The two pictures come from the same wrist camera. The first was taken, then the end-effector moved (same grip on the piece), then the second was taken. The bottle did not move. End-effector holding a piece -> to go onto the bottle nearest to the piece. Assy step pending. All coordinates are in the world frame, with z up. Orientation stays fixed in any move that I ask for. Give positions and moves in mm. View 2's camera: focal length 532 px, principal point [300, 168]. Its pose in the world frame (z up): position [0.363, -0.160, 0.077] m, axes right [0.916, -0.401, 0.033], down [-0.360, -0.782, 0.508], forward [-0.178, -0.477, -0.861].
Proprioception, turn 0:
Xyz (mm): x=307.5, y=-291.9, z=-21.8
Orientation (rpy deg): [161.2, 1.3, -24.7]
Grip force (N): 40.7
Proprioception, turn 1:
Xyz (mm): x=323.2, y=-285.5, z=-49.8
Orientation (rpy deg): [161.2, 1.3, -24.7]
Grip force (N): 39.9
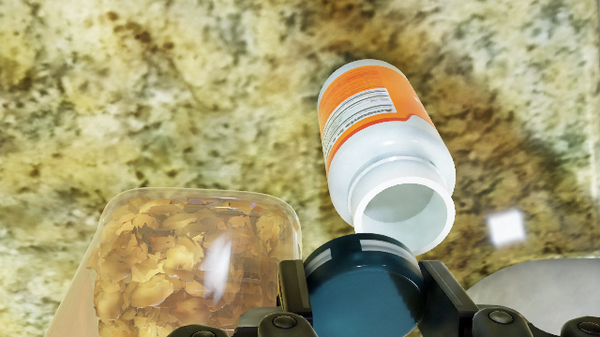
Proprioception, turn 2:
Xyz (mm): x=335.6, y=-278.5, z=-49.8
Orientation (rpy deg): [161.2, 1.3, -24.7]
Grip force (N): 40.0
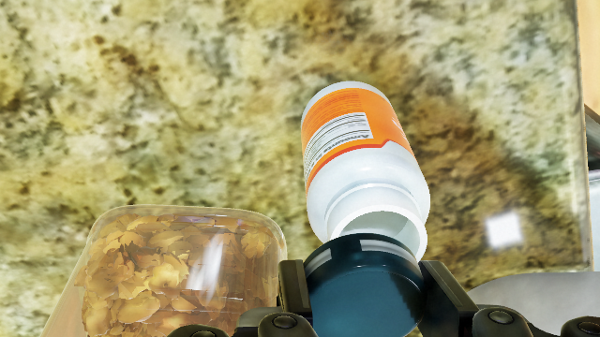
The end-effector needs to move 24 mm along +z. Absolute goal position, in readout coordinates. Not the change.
x=335.6, y=-278.5, z=-25.8

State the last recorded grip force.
40.0 N

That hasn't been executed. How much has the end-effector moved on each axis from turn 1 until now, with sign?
x=12.4, y=7.0, z=0.0
